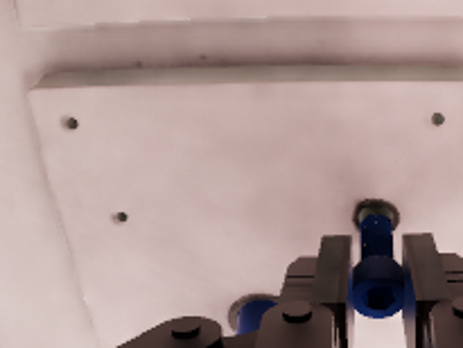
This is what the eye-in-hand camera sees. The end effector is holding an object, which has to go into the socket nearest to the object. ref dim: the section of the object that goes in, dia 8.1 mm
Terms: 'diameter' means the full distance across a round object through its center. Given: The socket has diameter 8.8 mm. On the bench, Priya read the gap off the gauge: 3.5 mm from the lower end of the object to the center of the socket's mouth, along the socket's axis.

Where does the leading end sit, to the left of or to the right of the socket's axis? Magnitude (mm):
0 mm

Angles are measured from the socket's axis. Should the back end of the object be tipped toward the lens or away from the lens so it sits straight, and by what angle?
Away from the lens, 2°

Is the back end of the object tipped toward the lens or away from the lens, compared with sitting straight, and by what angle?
Toward the lens, 2°

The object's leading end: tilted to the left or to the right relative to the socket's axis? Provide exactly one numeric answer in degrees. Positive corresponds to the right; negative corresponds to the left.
1

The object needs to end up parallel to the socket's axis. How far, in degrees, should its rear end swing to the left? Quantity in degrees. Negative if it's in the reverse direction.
-1

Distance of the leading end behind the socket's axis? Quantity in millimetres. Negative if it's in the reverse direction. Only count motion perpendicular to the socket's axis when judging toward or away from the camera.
0

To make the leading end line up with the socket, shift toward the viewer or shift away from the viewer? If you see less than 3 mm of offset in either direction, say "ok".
ok

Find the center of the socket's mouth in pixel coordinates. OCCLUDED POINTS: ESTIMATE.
[375, 218]

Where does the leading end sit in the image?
[376, 225]

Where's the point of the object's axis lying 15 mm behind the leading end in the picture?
[377, 262]

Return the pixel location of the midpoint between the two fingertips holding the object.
[378, 286]

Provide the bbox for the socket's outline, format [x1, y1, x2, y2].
[358, 204, 392, 231]

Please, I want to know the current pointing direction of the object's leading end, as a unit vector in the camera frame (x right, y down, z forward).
[-0.01, -0.51, 0.86]

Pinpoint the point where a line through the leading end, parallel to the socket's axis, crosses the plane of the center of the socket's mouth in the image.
[375, 217]

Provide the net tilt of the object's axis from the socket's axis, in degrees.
2°
